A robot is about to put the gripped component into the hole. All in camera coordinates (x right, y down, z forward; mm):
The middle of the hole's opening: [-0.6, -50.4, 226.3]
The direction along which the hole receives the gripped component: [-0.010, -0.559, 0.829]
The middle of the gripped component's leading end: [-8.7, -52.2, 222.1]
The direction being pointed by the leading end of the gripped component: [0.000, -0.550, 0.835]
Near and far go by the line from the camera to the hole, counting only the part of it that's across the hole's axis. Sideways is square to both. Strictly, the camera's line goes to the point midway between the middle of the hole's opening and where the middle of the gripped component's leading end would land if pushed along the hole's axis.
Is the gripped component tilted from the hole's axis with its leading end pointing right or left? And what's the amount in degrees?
Right, 1°

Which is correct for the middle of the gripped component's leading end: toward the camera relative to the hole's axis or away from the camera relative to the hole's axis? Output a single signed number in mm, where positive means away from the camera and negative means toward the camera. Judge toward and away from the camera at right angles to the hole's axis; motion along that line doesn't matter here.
-3.6

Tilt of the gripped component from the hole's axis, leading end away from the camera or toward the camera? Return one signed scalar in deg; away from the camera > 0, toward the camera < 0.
1

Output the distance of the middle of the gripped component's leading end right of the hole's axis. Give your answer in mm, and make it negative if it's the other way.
-8.2
